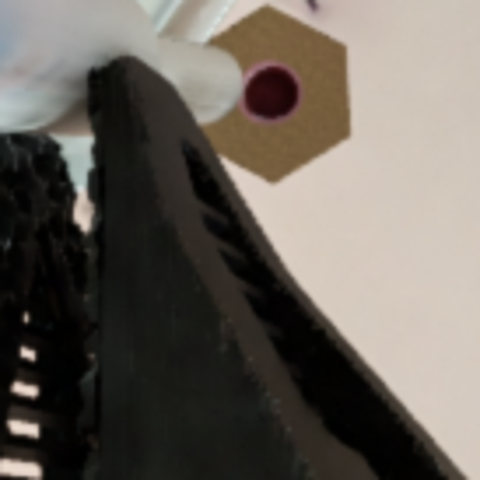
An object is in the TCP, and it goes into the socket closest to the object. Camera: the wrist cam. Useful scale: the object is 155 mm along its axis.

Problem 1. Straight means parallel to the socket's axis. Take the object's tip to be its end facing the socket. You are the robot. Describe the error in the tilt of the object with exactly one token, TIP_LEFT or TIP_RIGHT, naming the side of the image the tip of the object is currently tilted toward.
TIP_RIGHT

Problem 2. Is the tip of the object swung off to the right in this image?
Yes.

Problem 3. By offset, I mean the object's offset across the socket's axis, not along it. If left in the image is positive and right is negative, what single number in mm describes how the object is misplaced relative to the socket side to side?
+7.0 mm

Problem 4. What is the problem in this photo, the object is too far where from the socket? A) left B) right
A

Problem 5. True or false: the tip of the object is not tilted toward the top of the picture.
True

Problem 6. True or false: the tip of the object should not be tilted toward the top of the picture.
False

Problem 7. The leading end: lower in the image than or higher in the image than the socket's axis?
higher
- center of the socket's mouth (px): (269, 93)
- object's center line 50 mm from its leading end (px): (90, 55)
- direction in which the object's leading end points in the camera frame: [0.36, 0.17, 0.92]
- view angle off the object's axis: 21 degrees
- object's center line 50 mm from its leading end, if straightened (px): (166, 82)
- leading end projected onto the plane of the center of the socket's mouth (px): (249, 87)
